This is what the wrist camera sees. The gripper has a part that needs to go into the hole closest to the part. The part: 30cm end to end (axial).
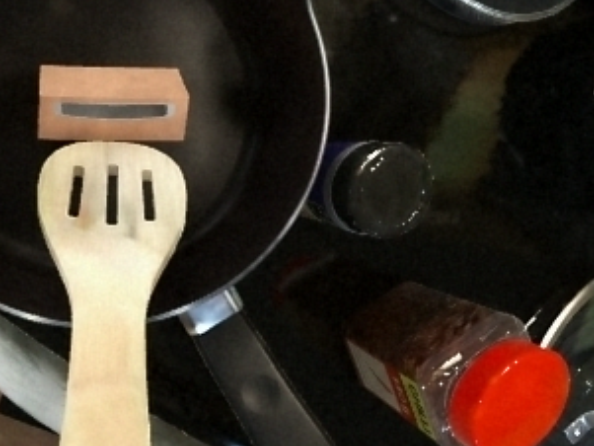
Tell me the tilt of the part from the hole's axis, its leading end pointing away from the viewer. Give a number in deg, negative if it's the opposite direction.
6
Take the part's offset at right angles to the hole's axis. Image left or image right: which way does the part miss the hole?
Image left
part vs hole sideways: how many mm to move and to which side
3.0 mm, right
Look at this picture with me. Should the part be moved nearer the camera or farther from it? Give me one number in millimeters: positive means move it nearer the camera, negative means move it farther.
+17.4 mm
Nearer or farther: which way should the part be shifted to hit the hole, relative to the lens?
Nearer
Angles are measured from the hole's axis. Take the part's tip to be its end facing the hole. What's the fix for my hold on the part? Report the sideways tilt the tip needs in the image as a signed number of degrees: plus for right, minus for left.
-4°
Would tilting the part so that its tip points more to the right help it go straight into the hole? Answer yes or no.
no
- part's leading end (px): [113, 146]
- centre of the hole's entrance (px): [114, 111]
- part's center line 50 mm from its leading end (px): [112, 203]
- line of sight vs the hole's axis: 29 deg
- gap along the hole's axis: 1.0 mm
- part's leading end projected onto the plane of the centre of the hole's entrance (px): [113, 145]
